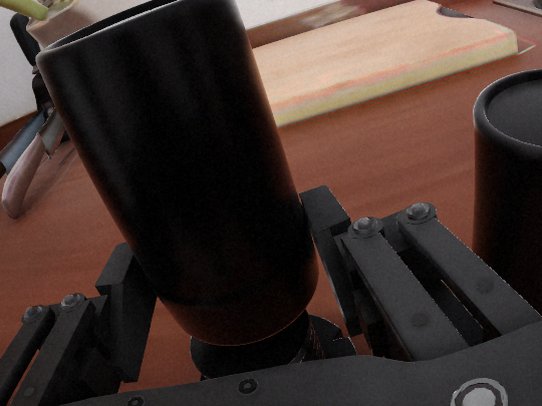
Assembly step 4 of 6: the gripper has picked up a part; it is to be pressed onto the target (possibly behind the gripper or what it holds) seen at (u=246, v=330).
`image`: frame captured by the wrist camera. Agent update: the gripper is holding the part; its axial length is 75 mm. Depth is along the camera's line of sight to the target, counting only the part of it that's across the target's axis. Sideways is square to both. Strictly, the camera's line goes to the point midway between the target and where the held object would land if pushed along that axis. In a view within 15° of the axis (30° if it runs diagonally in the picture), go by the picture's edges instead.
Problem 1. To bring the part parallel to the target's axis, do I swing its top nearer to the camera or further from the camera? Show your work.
If it were straight, the part would be seen about 46° from end-on
It's seen about 43° from end-on
Its top leans 46 - 43 = 3° nearer to the camera, so its bottom points further from the camera
Answer: further
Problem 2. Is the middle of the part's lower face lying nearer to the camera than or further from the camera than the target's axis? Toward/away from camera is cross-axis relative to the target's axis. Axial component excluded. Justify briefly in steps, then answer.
Bottom at x=242, y=280, target at x=246, y=330
Gap along the axis ≈ 11.4 mm
Pushed straight on, it lands at x=254, y=304
Its miss has a component of 19.0 px further from the camera
Scale that way ≈ 2.54 px/mm
Offset = 19.0 / 2.54 = 7.5 mm
Answer: further
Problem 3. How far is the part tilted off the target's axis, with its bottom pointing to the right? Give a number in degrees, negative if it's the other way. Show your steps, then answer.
Bottom at x=242, y=280
50 mm back along its center line: x=173, y=125
If it were straight, that would be at x=165, y=124
The difference has a component of 6.4 px to the right
At about 4.69 px/mm, that's 6.4 / 4.69 = 1.4 mm
Its top leans asin(1.4 / 50) = 2° that way, so its bottom points to the left
Answer: -2
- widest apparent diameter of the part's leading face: 155 px
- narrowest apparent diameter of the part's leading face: 111 px
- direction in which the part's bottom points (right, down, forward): [0.29, 0.87, 0.40]
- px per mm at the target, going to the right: 3.6
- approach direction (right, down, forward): [0.34, 0.87, 0.35]
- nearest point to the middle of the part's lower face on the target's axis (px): x=232, y=307
